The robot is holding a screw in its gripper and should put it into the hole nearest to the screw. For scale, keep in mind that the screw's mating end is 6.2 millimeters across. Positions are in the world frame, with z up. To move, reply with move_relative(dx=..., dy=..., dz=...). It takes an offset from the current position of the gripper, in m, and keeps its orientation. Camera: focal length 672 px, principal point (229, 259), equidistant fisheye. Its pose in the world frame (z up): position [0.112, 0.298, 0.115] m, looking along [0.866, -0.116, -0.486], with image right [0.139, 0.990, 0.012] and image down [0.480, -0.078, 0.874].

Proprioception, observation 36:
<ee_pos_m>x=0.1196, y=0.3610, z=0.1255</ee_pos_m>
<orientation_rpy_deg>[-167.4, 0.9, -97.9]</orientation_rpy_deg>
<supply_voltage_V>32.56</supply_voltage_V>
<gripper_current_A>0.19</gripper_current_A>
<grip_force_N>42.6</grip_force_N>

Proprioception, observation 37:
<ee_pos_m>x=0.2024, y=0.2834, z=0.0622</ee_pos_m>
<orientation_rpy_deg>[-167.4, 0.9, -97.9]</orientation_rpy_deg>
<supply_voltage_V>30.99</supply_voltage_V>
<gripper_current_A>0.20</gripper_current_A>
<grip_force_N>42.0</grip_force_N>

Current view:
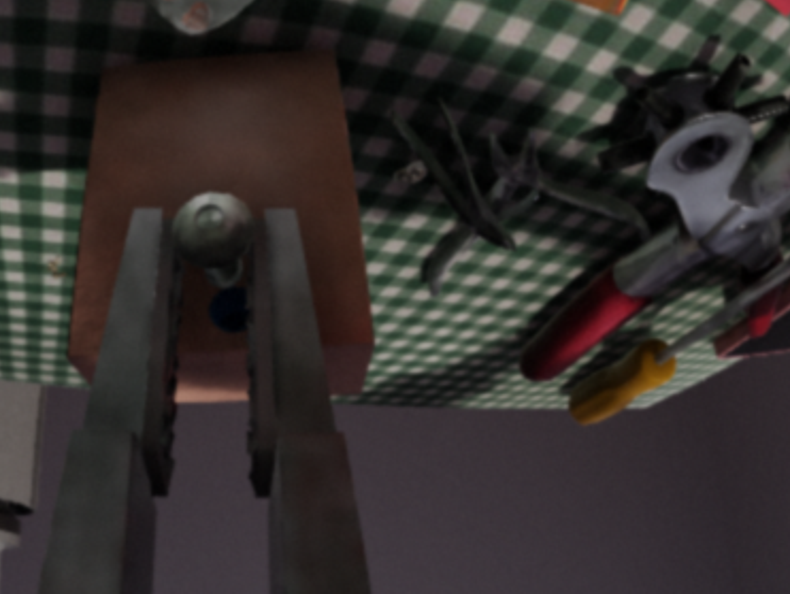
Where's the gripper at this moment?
x=0.2024, y=0.2834, z=0.0622

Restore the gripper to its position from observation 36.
move_relative(dx=-0.0828, dy=0.0776, dz=0.0633)
